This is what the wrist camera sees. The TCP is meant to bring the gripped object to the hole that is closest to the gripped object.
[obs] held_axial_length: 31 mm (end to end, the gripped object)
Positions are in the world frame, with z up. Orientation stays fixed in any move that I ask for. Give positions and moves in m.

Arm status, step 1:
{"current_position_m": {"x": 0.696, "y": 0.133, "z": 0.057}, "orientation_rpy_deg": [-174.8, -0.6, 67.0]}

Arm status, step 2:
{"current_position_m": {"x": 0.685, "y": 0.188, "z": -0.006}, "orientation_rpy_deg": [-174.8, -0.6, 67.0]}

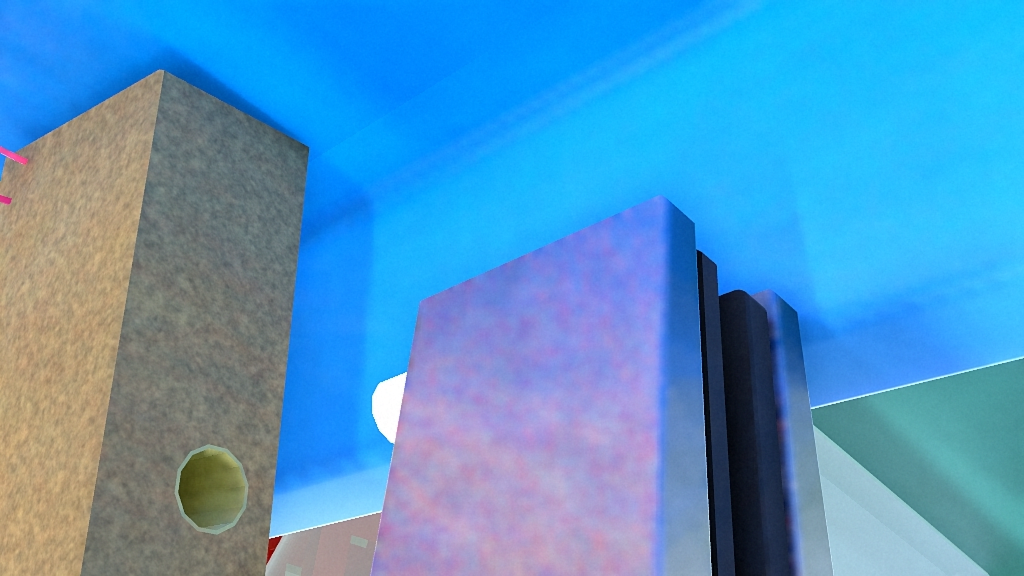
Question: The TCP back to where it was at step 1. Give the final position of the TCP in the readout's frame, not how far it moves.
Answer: {"x": 0.696, "y": 0.133, "z": 0.057}
